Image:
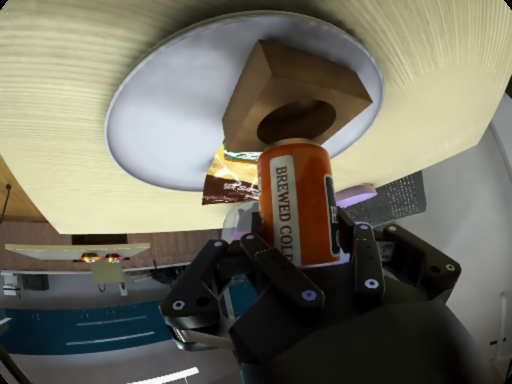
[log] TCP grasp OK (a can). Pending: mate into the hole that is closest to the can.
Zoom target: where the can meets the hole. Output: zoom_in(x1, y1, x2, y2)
zoom_in(120, 40, 420, 340)
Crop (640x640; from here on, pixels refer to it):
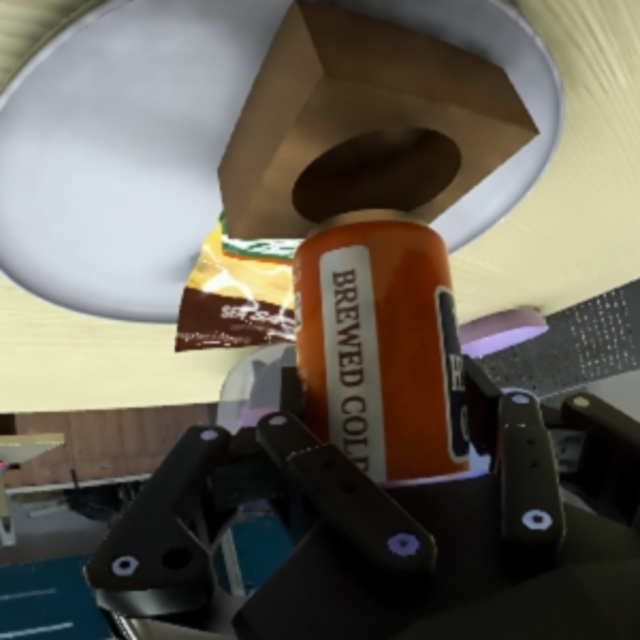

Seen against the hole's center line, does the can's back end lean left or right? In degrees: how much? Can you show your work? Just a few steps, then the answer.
Leading end at [367, 236]
50 mm back along its center line: [380, 369]
If it were straight, that would be at [402, 365]
The difference has a component of 22.7 px left
At about 2.87 px/mm, that's 22.7 / 2.87 = 7.9 mm
Its back end leans asin(7.9 / 50) = 9° that way, so its leading end points right
Answer: 9° left

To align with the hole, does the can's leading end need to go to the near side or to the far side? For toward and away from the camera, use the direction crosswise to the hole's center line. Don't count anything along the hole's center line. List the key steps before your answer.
Leading end at [367, 236], hole at [378, 183]
Gap along the axis ≈ 5.8 mm
Pushed straight in, it lands at [363, 222]
Its miss has a component of 33.1 px to the far side
Scale that way ≈ 1.3 px/mm
Offset = 33.1 / 1.3 = 25.5 mm
Answer: Near side

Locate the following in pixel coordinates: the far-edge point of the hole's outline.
[387, 219]

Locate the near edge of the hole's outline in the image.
[364, 133]

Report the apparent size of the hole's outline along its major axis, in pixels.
175

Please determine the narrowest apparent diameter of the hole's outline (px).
89

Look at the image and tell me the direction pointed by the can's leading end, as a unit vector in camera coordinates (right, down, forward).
[-0.05, -0.97, 0.23]

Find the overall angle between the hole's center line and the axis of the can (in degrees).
9
